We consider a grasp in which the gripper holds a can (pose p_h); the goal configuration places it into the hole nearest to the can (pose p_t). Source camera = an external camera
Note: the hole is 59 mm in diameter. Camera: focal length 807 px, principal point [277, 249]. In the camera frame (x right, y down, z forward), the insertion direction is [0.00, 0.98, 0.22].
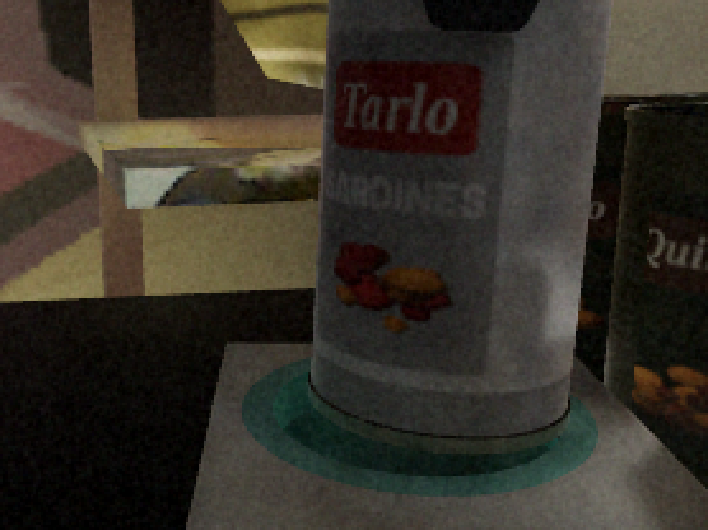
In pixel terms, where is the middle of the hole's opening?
[413, 407]
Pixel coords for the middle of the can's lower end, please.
[434, 397]
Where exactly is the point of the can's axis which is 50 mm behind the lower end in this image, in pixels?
[453, 156]
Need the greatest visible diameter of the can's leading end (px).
264 px
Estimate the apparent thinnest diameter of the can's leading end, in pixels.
95 px
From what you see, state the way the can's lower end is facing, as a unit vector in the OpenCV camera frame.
[-0.03, 0.98, 0.20]
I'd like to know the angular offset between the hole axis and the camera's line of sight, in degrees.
67 degrees
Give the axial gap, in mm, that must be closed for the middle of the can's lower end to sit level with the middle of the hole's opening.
2.5 mm
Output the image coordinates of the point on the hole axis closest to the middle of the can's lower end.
[414, 396]
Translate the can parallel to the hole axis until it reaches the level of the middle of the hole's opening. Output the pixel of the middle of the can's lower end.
[434, 408]
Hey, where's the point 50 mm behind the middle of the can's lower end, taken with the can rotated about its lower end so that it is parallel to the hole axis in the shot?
[445, 157]
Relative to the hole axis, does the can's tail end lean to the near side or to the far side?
Far side
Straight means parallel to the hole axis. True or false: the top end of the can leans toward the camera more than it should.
False
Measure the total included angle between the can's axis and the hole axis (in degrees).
2 degrees
